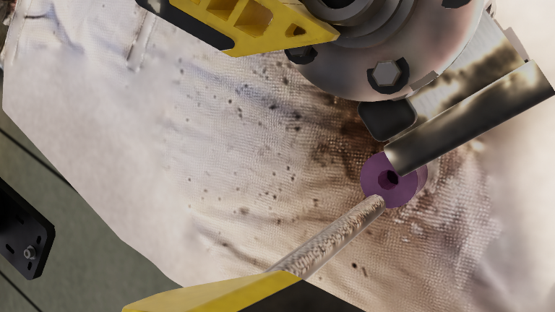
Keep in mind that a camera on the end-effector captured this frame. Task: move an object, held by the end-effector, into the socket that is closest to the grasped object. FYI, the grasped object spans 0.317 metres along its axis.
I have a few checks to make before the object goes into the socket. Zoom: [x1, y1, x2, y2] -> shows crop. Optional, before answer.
[330, 150, 430, 250]
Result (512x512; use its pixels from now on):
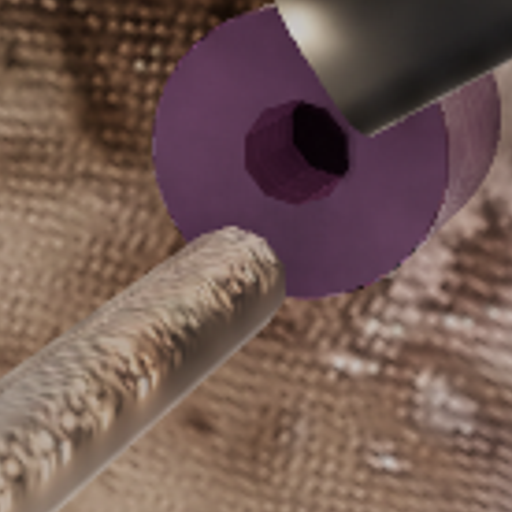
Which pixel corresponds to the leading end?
(237, 276)
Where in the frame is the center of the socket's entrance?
(296, 152)
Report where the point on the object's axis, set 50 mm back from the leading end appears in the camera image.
(87, 397)
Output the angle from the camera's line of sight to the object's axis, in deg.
21°
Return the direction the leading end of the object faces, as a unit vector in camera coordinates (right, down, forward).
[0.47, -0.13, 0.87]
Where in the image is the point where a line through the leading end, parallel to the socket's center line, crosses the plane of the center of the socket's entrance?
(288, 239)
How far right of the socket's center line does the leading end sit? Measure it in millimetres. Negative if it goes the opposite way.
-0.6
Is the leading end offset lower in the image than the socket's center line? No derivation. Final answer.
Yes
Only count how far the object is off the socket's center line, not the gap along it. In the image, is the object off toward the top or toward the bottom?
Bottom
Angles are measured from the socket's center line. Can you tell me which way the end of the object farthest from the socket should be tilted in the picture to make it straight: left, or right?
Right
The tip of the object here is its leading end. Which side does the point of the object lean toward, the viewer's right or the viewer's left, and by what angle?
The viewer's right, 2°
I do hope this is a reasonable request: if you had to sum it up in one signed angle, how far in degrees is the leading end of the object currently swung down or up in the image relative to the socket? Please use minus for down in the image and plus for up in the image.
+3°
